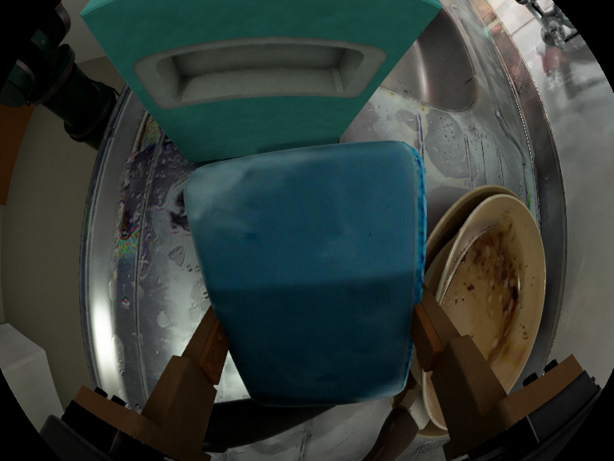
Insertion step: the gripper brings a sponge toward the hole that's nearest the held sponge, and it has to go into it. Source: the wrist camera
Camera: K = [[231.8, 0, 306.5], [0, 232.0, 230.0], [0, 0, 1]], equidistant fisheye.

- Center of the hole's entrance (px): [260, 70]
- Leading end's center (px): [298, 150]
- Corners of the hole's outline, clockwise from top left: [152, 60], [368, 51], [343, 93], [175, 103]
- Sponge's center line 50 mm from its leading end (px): [316, 293]
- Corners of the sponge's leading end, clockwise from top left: [187, 168], [411, 138], [386, 145], [218, 167]
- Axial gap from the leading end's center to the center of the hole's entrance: 36.5 mm
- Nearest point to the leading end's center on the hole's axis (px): [265, 155]
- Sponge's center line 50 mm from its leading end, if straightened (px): [317, 312]
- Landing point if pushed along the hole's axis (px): [288, 66]
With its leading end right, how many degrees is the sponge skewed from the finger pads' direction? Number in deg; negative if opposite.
0
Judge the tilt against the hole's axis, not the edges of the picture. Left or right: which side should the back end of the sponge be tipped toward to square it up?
Left
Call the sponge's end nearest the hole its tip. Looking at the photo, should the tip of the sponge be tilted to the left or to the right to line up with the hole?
To the right.
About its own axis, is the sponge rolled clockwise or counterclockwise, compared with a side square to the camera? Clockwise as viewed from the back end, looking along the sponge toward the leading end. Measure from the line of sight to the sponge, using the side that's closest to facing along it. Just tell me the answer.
Counterclockwise
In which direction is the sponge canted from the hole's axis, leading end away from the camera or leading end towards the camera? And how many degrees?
Towards, 17°
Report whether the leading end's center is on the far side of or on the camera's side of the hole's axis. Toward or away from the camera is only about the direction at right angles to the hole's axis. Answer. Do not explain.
Camera's side
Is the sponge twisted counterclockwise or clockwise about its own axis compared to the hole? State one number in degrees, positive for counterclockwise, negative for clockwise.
15
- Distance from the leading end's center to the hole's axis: 10.5 mm
